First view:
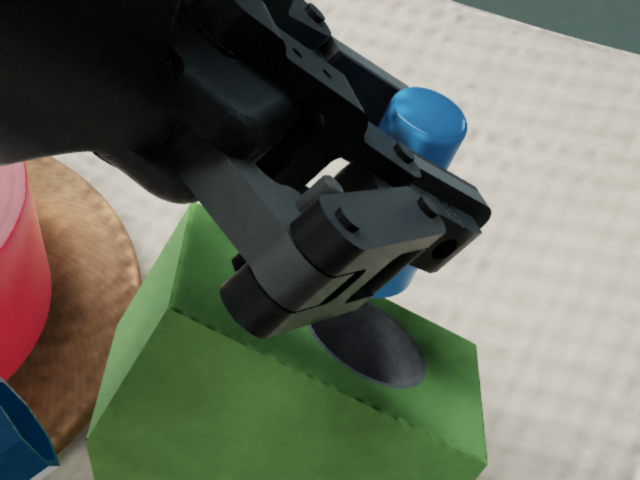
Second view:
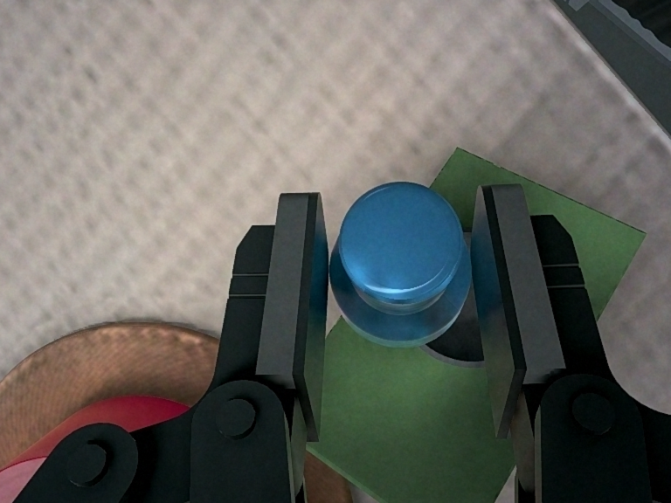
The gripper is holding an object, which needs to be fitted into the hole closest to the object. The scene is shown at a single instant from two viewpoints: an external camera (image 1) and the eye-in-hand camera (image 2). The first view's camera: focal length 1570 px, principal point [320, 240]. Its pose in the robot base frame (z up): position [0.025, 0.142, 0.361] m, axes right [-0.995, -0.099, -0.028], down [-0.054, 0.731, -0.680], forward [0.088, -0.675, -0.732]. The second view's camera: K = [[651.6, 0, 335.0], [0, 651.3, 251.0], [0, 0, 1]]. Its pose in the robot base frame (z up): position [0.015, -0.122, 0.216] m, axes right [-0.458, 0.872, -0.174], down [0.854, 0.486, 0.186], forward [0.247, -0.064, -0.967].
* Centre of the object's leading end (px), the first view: [358, 254]
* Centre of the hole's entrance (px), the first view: [364, 337]
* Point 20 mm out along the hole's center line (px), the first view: [407, 276]
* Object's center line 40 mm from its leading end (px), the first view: [419, 134]
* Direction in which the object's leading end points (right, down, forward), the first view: [-0.33, 0.69, 0.64]
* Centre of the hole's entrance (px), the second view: [470, 294]
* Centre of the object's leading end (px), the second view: [399, 281]
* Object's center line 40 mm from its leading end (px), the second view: [400, 248]
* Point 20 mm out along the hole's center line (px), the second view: [471, 259]
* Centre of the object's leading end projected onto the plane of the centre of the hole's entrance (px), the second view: [404, 302]
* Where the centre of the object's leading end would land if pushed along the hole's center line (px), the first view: [332, 294]

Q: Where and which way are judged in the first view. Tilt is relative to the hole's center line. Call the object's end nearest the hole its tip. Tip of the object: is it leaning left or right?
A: Right.

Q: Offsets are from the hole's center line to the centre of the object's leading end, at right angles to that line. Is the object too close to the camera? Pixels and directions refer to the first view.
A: No.

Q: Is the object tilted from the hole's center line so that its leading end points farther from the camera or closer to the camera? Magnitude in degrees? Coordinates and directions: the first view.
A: Farther, 14 degrees

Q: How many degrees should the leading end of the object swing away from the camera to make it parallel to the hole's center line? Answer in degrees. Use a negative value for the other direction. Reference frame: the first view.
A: -14

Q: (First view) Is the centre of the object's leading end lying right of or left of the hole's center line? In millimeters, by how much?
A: Left, 13 mm

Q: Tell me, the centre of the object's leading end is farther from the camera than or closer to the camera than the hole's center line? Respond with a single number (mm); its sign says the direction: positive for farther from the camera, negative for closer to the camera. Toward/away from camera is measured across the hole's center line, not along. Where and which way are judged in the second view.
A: 0
